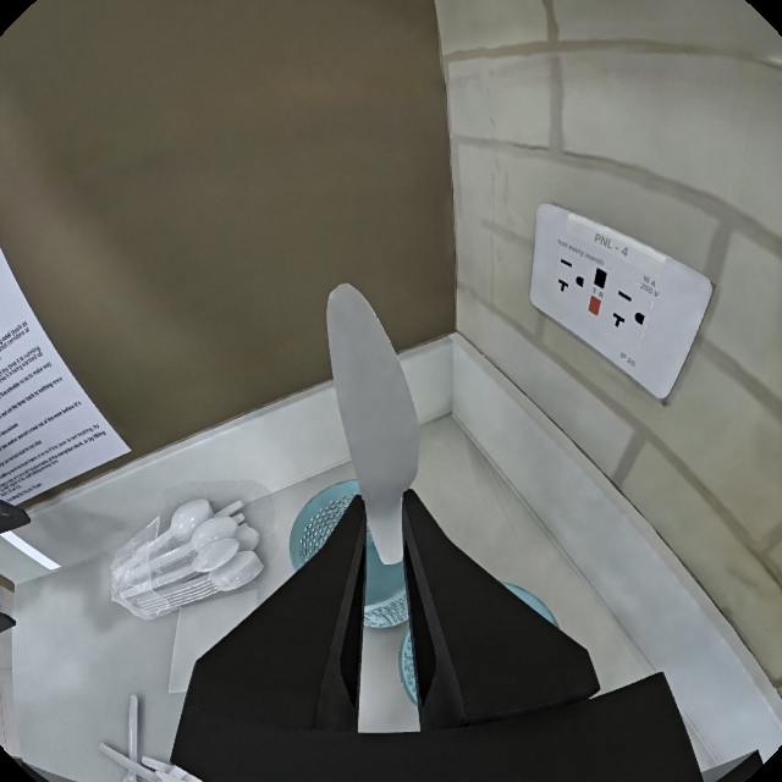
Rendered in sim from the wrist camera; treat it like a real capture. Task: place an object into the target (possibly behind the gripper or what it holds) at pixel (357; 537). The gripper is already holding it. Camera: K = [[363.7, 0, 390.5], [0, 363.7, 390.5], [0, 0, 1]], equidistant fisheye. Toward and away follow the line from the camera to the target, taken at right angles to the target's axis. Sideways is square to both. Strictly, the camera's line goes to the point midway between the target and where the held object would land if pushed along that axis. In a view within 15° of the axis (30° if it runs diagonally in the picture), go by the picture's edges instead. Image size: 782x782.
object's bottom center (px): (392, 562)
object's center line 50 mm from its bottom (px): (389, 535)
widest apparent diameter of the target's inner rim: 136 px
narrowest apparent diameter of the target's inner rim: 121 px
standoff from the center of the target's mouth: 28 mm
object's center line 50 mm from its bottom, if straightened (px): (379, 522)
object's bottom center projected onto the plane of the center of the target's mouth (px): (397, 576)
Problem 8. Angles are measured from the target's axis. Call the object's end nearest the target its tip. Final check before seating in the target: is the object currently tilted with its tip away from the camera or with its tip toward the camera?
It is tilted with its tip 8° away from the camera.
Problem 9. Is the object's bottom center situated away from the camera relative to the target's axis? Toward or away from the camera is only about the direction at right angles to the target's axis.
no
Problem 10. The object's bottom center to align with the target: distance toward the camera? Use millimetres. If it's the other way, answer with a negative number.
-35
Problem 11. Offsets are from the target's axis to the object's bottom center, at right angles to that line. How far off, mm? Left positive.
-13 mm
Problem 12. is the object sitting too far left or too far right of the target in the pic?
too far right
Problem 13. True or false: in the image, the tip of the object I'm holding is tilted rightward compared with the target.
False
